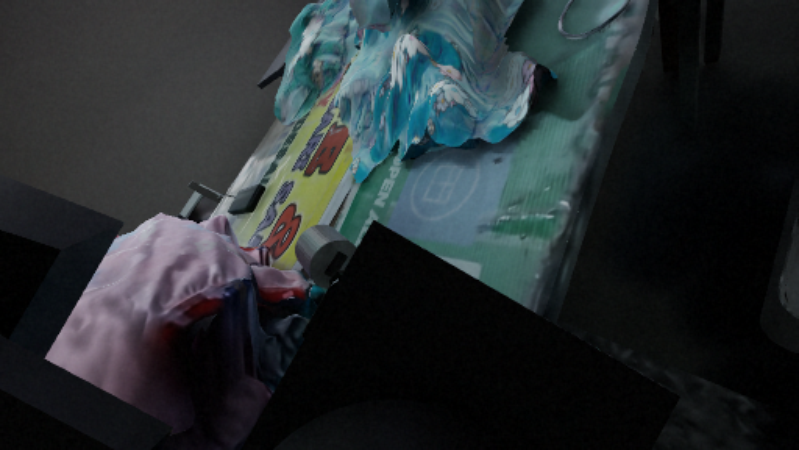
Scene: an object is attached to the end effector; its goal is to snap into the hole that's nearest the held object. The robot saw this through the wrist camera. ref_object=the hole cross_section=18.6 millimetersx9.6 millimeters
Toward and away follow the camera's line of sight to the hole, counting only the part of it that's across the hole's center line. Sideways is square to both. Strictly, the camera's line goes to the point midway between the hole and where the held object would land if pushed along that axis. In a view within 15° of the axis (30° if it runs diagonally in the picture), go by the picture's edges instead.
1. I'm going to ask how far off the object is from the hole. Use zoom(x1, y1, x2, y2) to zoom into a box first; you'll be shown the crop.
zoom(270, 170, 430, 330)
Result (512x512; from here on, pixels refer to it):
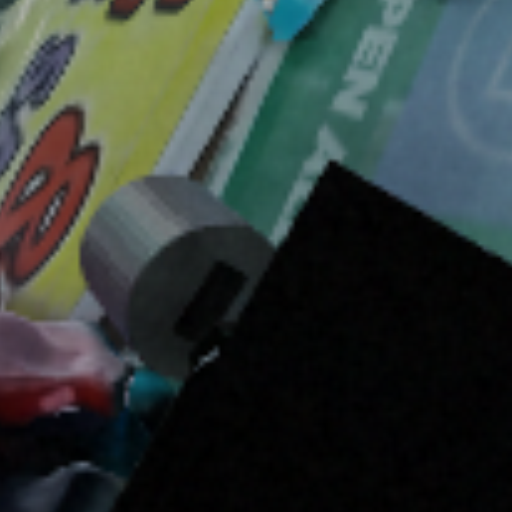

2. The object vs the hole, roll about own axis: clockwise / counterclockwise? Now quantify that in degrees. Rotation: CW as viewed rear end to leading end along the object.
Counterclockwise, 3.1°

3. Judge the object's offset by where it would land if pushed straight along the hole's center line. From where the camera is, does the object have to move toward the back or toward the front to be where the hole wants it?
front

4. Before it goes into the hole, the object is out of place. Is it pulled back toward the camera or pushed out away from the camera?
Pushed out
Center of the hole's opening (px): (211, 303)
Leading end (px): (210, 346)
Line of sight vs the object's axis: 36.6°
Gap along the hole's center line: 3.5 mm
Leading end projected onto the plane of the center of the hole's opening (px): (204, 339)
